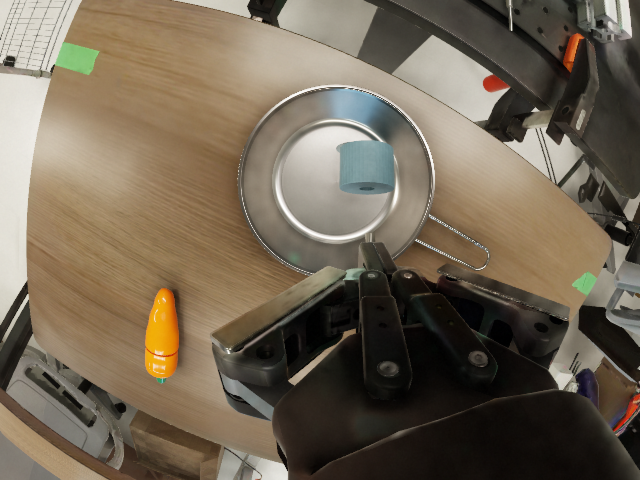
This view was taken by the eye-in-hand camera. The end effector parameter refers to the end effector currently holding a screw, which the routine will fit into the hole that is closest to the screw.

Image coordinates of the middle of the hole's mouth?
[366, 188]

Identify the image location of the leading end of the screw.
[370, 233]

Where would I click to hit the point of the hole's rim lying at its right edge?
[374, 188]

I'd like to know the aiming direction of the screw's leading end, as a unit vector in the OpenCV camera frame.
[-0.03, -0.99, 0.10]

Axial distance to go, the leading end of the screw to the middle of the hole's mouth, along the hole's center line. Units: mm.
25.5 mm

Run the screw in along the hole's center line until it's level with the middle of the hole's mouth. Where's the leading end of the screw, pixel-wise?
[370, 189]

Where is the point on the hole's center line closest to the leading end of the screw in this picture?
[366, 232]

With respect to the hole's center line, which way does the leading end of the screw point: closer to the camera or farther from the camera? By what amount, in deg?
Farther, 2 degrees

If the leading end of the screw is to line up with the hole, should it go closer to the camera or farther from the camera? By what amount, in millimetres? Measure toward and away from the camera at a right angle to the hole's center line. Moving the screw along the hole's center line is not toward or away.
Unclear from this view: somewhere between 5.0 mm closer and 6.0 mm farther. I'd look again from closer, or from another side.

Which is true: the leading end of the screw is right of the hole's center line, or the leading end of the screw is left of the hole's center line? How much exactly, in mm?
Right, 2.0 mm

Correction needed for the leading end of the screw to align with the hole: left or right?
Left
